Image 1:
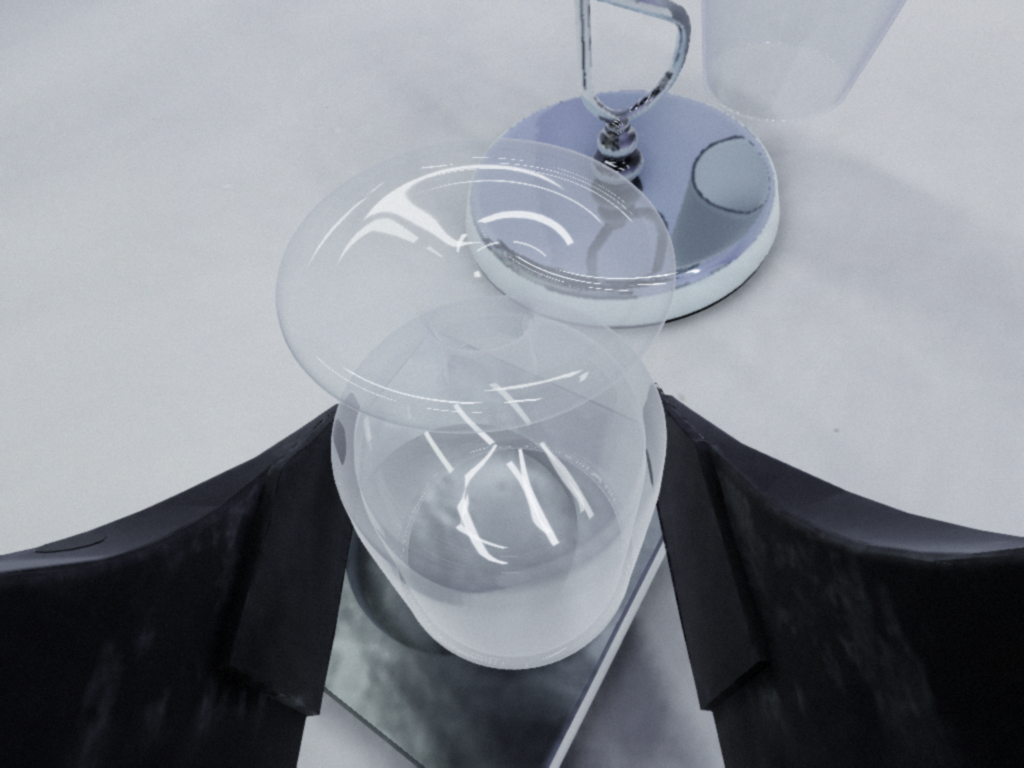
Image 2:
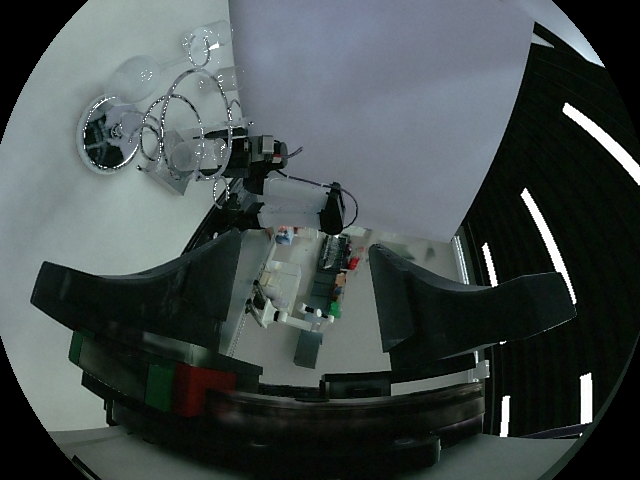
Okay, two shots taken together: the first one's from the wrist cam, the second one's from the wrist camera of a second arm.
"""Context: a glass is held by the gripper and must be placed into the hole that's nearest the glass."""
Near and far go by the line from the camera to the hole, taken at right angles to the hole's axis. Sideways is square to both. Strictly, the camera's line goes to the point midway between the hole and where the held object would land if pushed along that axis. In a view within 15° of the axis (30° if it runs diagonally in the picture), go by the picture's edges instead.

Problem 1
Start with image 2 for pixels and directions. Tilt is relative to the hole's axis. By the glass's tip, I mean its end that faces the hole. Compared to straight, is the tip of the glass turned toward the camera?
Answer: No
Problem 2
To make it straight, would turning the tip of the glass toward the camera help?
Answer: Yes
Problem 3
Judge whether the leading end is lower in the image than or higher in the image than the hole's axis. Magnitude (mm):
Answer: higher, 18 mm
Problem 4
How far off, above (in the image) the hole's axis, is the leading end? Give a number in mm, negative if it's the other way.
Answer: 18
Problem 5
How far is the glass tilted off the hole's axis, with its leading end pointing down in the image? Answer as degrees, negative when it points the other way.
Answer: 4
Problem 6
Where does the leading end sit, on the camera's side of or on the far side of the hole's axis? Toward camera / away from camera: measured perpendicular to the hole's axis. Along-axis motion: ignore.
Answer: far side
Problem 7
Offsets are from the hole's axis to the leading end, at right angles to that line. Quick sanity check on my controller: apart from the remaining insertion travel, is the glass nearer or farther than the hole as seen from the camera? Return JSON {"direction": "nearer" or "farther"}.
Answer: {"direction": "farther"}
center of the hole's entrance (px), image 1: [459, 527]
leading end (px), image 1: [514, 543]
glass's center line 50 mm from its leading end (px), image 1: [503, 462]
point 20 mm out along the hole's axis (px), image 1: [444, 503]
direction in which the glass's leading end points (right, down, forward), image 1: [0.05, 0.58, 0.81]
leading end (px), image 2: [182, 156]
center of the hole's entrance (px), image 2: [179, 164]
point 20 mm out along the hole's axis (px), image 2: [185, 164]
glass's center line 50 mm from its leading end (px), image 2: [198, 154]
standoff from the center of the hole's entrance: 4 mm
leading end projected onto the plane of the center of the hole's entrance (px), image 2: [181, 156]
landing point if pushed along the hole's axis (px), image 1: [516, 547]
